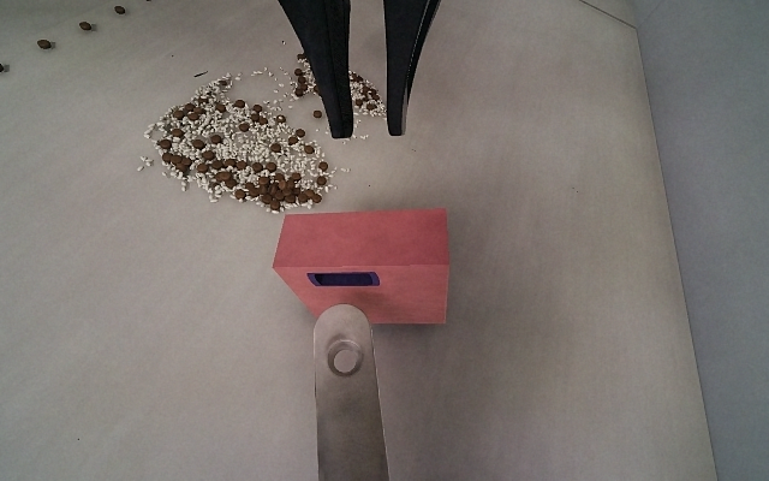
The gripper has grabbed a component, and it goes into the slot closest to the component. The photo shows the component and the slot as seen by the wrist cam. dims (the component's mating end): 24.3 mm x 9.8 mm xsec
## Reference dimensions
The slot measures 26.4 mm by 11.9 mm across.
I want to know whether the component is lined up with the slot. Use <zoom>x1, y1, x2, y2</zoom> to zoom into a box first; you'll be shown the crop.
<zoom>170, 141, 510, 481</zoom>
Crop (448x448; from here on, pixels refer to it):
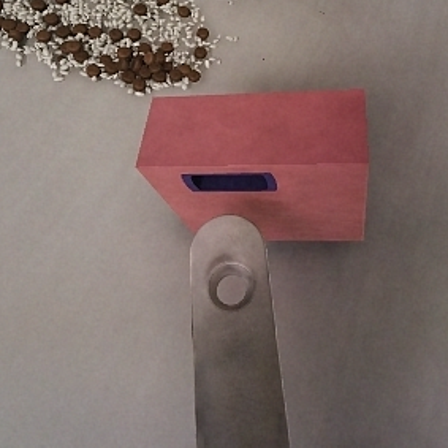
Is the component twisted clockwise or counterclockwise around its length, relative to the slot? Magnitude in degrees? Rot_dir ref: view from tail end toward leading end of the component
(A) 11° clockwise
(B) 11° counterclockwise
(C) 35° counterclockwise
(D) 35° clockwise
A
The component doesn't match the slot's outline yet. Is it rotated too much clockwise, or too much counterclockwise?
It's rotated too much clockwise.
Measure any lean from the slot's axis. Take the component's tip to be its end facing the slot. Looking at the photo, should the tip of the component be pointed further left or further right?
It should be pointed further right.
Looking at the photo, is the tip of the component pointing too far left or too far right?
It's pointing too far left.
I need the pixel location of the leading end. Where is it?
[225, 217]
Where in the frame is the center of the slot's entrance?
[229, 182]
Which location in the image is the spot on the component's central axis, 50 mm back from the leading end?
[239, 388]
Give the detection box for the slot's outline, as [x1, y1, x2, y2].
[188, 174, 269, 190]
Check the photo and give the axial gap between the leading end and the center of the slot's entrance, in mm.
12.9 mm
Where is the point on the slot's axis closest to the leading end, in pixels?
[225, 217]
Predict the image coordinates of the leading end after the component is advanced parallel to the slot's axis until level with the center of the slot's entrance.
[230, 182]
